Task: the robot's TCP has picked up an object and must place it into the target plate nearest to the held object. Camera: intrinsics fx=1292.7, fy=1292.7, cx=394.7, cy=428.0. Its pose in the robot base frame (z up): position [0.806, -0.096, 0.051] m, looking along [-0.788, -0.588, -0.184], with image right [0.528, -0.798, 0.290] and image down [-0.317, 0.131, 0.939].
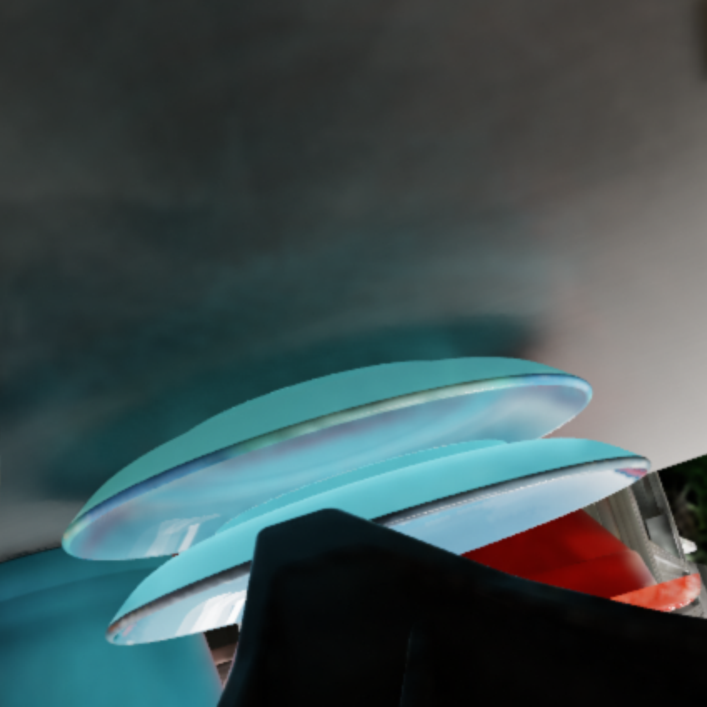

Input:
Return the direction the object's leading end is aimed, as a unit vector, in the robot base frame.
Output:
[0.00, 0.02, -1.00]
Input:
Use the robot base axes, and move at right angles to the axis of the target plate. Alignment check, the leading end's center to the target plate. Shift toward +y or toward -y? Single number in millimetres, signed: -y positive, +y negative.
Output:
-0.8
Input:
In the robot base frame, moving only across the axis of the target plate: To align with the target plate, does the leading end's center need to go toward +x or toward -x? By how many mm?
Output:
-x, 6.4 mm
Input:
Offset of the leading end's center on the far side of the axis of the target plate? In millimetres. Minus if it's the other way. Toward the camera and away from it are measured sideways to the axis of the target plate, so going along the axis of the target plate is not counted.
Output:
-4.8
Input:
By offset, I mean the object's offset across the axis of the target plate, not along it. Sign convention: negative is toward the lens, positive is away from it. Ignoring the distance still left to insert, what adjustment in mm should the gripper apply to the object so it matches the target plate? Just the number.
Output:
4.8
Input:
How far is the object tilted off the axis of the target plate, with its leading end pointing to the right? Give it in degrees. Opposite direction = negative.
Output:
-1
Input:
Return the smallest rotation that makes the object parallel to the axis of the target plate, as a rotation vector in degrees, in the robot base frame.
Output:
[-1, 0, 0]
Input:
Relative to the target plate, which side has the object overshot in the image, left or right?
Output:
Right
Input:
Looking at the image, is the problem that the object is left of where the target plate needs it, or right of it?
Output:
It's right of it.
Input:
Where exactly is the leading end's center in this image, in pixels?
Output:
(362, 491)
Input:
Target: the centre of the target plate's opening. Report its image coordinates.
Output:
(333, 478)
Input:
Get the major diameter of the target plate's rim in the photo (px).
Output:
523 px
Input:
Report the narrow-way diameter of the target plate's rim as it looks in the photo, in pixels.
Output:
86 px
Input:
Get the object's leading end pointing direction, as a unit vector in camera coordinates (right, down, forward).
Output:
[-0.30, -0.94, 0.18]
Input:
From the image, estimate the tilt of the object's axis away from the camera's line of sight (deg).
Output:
82 deg
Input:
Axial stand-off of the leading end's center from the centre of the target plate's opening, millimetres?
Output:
4.5 mm
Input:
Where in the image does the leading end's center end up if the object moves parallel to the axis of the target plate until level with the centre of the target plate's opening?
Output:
(355, 467)
